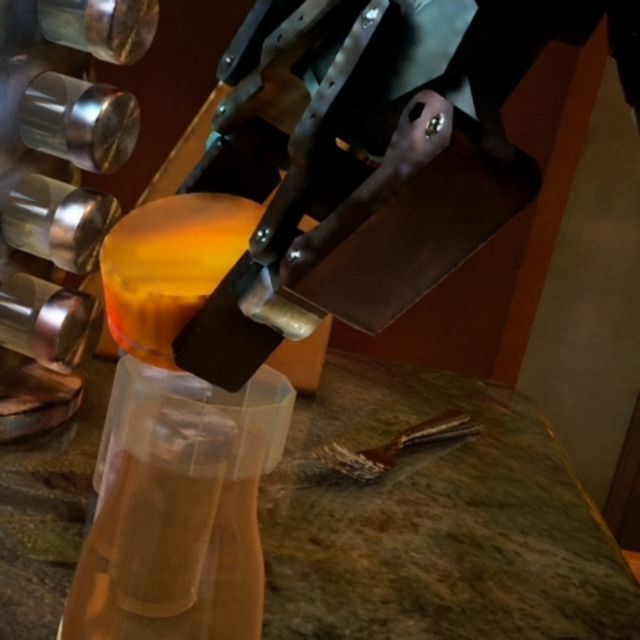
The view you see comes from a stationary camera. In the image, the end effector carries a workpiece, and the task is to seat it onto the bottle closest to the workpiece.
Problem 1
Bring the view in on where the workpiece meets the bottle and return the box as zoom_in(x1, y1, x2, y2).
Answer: zoom_in(70, 120, 450, 500)
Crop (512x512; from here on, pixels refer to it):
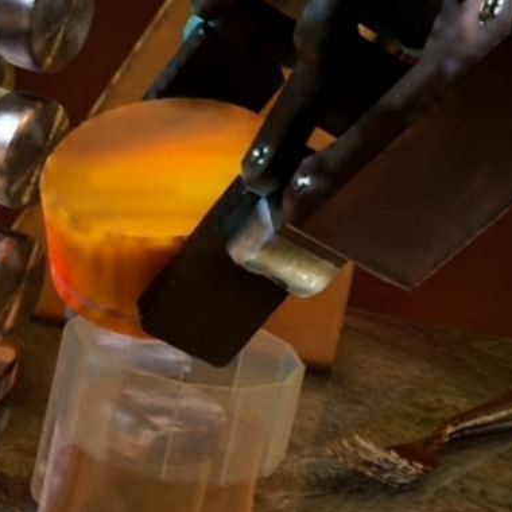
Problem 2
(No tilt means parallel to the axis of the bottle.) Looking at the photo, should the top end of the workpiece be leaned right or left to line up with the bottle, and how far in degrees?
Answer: Right, 14.1°
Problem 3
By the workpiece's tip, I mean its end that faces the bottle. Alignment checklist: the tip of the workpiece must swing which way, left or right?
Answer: left
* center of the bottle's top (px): (189, 343)
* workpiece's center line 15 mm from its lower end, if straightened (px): (193, 192)
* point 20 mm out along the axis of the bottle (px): (208, 250)
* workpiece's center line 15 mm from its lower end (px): (173, 200)
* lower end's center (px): (179, 261)
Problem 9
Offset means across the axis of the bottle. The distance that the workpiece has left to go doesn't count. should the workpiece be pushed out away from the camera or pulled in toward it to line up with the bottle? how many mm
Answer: pulled in toward the camera, 10.8 mm
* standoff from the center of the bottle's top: 0.0133 m
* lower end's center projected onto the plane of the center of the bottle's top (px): (167, 321)
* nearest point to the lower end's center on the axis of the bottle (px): (202, 281)
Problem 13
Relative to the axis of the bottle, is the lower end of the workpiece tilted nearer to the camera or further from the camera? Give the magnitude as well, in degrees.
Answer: further, 20.0°
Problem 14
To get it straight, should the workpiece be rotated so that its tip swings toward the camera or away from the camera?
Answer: Toward the camera
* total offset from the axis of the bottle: 0.0120 m
